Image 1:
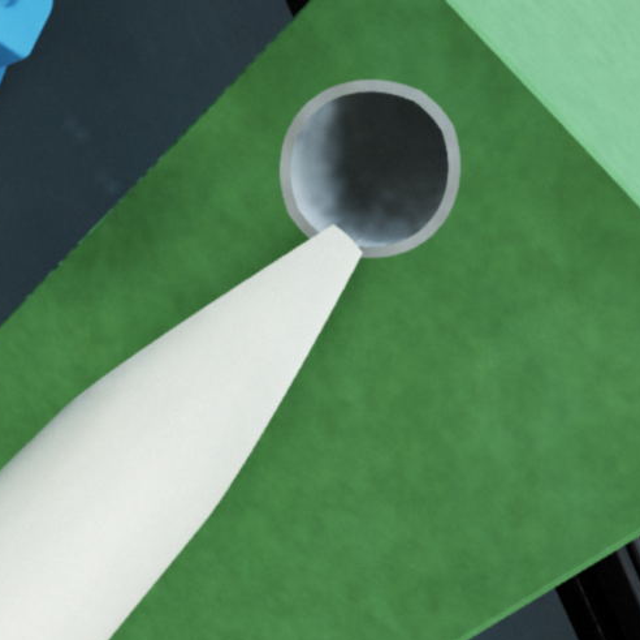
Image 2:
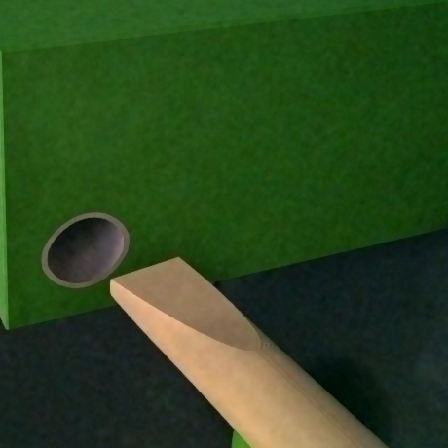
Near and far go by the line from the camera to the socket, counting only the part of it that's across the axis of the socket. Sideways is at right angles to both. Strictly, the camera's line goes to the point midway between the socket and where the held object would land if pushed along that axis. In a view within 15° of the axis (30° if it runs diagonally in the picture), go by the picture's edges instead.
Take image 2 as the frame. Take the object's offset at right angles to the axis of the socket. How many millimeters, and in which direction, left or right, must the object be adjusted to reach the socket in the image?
6 mm, left

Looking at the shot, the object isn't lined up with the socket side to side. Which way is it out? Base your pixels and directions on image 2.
Right

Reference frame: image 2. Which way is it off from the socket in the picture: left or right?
Right

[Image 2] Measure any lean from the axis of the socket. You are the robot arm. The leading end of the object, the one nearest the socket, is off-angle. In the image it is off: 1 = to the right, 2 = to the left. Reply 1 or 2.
2
